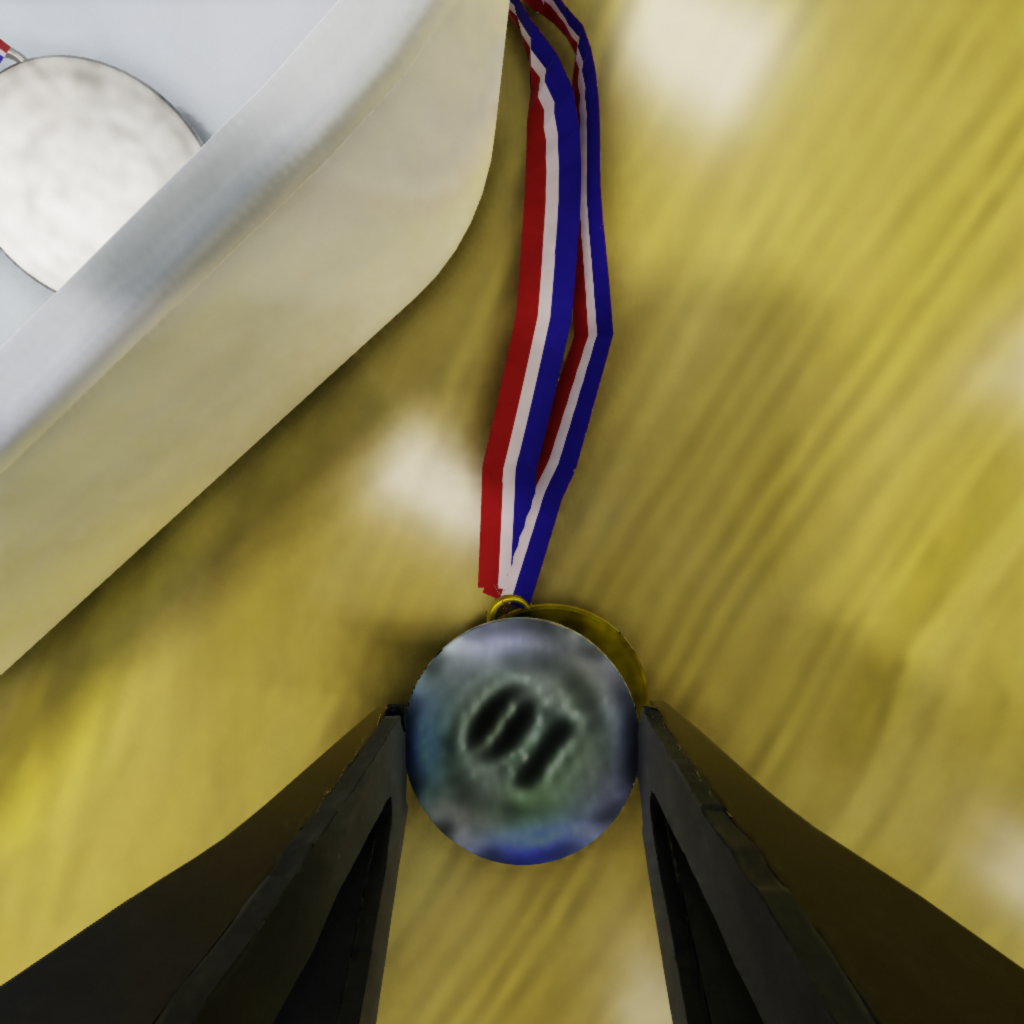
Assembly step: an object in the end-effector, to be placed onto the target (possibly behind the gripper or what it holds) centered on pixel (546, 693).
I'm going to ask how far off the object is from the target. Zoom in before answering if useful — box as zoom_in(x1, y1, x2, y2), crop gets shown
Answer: zoom_in(330, 460, 750, 880)
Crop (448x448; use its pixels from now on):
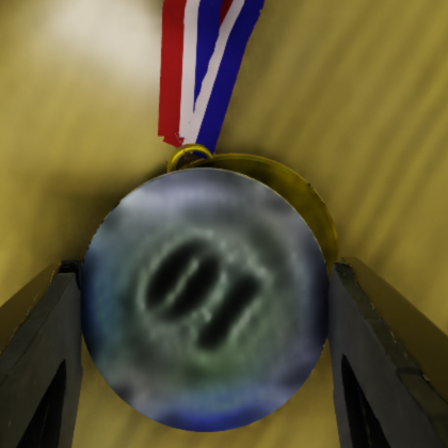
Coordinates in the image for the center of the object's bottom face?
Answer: (204, 292)
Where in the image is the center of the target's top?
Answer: (230, 249)
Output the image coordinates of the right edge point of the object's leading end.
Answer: (328, 293)
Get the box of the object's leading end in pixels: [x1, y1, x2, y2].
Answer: [82, 168, 327, 421]
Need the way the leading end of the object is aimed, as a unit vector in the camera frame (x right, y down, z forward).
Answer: [0.03, 0.10, 0.99]
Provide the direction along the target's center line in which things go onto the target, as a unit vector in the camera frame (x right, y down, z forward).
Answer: [0.04, -0.10, 0.99]
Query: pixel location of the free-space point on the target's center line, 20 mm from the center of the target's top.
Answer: (234, 311)
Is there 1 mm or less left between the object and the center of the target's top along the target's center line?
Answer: no
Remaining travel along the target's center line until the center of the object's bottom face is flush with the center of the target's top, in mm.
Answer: 8.7 mm
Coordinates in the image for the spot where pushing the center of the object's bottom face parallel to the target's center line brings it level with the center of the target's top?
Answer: (205, 266)
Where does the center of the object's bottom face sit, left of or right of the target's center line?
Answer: left
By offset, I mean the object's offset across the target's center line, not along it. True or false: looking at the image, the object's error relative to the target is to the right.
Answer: False
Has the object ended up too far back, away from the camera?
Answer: Yes
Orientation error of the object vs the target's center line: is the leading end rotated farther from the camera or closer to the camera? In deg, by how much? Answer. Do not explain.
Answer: farther, 12°
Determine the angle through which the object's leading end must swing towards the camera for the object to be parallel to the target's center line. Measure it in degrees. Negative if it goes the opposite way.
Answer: 12
